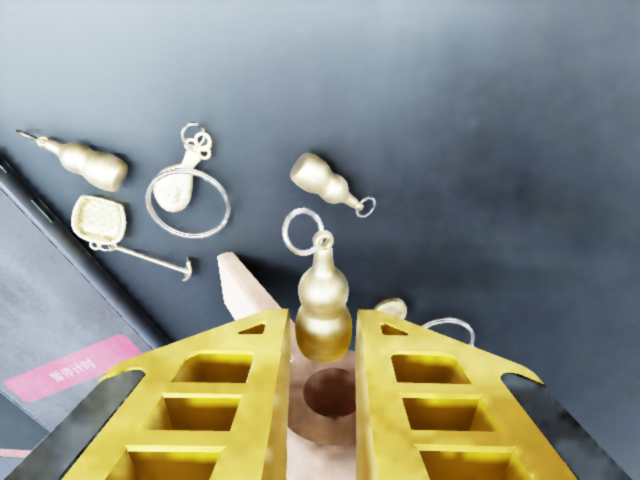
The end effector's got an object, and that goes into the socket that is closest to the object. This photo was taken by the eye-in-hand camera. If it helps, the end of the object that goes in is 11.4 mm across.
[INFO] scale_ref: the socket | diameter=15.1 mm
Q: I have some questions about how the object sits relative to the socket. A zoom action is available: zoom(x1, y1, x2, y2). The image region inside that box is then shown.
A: zoom(130, 100, 510, 480)
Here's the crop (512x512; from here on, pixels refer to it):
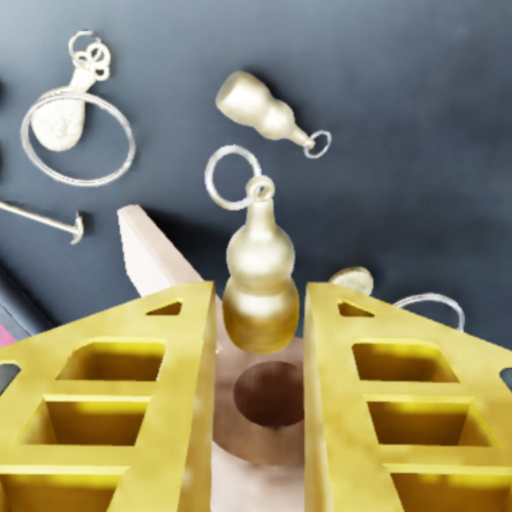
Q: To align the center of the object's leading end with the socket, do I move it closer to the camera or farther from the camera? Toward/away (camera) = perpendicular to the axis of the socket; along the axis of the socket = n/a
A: Farther
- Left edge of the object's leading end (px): (226, 332)
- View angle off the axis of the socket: 40.3 degrees
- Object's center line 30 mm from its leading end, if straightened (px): (260, 160)
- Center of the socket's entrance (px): (274, 392)
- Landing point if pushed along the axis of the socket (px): (261, 428)
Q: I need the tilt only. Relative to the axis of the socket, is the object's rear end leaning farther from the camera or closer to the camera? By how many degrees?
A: Farther, 1.4 degrees
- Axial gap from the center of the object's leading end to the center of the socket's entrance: 22.3 mm
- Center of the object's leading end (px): (260, 333)
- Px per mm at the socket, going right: 5.5
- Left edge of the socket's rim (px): (233, 392)
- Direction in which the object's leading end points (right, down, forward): [0.01, 0.87, 0.50]
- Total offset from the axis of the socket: 8.0 mm
